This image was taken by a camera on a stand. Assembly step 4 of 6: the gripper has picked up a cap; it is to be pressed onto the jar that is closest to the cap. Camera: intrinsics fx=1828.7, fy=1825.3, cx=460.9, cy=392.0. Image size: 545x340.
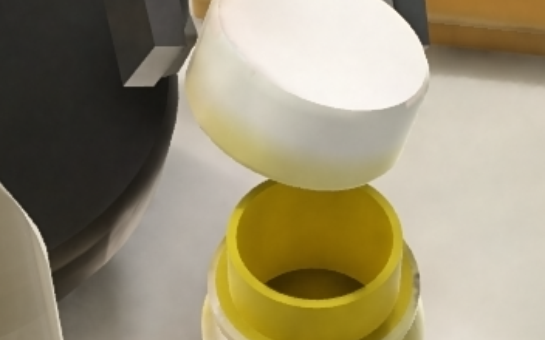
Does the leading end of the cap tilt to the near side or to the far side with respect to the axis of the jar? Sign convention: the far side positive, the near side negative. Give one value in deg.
-8.9
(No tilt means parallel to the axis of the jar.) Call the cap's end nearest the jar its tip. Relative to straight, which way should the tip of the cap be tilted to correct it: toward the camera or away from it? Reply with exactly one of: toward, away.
away
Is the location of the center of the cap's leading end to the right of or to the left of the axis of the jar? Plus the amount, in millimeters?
3.1 mm left
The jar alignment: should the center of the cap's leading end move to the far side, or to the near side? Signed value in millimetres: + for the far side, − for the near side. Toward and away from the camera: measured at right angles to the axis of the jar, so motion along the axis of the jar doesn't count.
-3.8
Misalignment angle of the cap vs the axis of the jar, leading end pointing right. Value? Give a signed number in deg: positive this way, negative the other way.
-16.7
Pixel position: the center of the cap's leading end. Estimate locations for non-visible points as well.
(293, 114)
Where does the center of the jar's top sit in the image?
(315, 236)
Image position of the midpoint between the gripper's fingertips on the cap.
(276, 58)
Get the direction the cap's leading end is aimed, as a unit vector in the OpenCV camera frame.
[-0.35, 0.64, 0.68]
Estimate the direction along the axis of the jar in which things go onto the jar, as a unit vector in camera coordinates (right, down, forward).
[-0.07, 0.55, 0.83]
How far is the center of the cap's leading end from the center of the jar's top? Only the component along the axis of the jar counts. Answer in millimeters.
22.3 mm
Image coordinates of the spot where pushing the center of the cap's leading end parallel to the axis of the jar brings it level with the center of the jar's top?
(294, 216)
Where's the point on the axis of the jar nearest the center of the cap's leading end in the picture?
(316, 135)
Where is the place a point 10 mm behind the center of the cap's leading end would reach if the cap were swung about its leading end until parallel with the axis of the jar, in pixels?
(293, 63)
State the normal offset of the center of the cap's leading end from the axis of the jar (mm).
4.9
